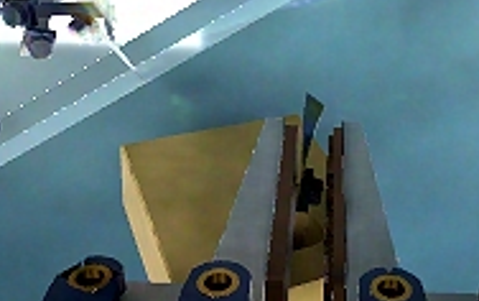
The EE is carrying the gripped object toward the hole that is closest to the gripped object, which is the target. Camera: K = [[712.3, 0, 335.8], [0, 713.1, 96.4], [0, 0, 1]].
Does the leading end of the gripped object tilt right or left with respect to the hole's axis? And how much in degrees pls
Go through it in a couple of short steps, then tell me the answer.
Leading end at (307, 203)
20 mm back along its center line: (319, 133)
If it were straight, that would be at (317, 136)
The difference has a component of 1.1 px right
At about 4.54 px/mm, that's 1.1 / 4.54 = 0.2 mm
Its back end leans asin(0.2 / 20) = 1° that way, so its leading end points left
So: left, 1 degree
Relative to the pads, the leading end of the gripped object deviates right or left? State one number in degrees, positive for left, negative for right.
6
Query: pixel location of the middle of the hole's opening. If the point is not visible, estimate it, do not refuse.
(297, 228)
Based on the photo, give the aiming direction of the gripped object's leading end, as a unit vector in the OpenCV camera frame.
[-0.15, 0.84, 0.52]
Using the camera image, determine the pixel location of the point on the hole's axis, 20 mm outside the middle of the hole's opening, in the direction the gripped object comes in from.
(306, 165)
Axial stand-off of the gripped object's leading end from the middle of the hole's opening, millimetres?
9.5 mm
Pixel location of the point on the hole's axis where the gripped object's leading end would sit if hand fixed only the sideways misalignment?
(301, 199)
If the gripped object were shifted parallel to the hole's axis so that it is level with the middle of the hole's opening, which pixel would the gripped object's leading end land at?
(303, 231)
